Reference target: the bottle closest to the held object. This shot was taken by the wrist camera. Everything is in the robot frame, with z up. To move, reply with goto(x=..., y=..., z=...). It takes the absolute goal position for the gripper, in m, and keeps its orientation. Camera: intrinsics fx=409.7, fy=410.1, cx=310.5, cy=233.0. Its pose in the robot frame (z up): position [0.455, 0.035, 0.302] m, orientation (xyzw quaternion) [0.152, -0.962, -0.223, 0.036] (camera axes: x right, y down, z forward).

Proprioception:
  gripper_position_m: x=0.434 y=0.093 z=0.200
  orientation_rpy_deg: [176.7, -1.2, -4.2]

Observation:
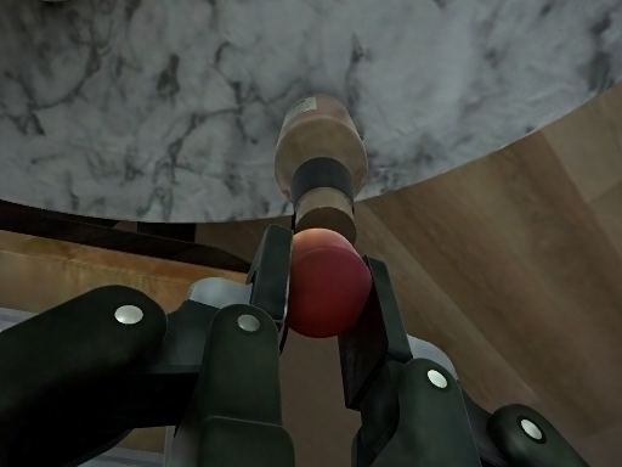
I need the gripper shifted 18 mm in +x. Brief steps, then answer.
Now at x=0.434 y=0.093 z=0.200
Move by x=0.018 y=0.000 z=0.000
x: 0.434 + 0.018 = 0.452
y: 0.093 + 0.000 = 0.093
z: 0.200 + 0.000 = 0.200
Final answer: goto(x=0.452, y=0.093, z=0.200)
